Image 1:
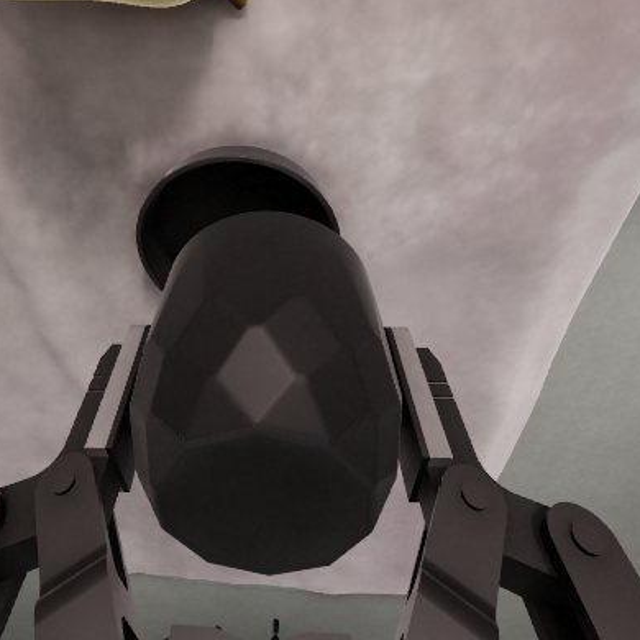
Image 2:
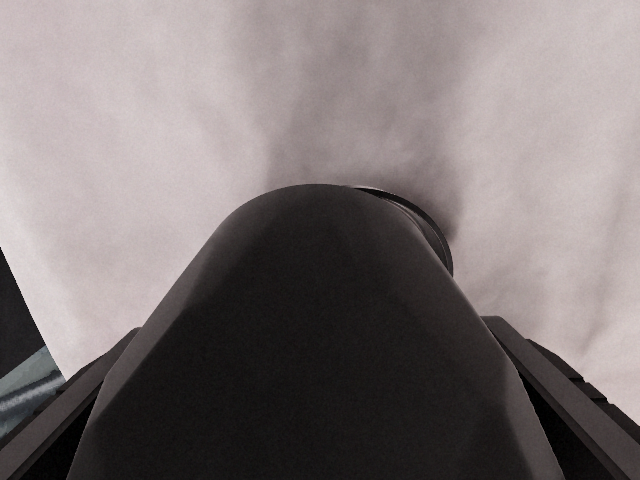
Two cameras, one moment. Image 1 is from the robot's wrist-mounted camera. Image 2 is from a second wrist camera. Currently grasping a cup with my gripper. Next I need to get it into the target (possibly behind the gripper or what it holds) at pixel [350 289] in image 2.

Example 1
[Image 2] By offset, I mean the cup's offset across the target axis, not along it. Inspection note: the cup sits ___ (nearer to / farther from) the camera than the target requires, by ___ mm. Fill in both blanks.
Nearer to, 10 mm
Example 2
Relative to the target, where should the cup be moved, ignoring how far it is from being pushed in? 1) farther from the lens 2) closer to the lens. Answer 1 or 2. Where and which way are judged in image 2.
1
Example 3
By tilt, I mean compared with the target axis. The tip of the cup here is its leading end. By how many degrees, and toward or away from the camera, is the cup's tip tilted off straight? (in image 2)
6 degrees, toward the camera.
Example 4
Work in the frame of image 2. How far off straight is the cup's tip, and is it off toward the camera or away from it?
6°, toward the camera
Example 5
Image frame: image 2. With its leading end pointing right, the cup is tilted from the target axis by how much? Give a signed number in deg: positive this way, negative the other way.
1
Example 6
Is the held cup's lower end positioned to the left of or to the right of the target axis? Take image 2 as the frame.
Left
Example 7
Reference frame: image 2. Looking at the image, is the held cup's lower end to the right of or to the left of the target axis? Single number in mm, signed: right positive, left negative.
-12
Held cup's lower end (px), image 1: (268, 302)
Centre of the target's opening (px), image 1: (237, 249)
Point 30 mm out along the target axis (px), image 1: (229, 304)
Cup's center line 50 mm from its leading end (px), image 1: (264, 432)
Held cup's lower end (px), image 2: (317, 297)
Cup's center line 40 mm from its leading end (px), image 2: (314, 438)
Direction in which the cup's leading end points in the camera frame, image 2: [0.01, -0.47, 0.88]
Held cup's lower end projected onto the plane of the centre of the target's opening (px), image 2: (318, 269)
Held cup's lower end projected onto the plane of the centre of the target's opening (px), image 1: (269, 268)
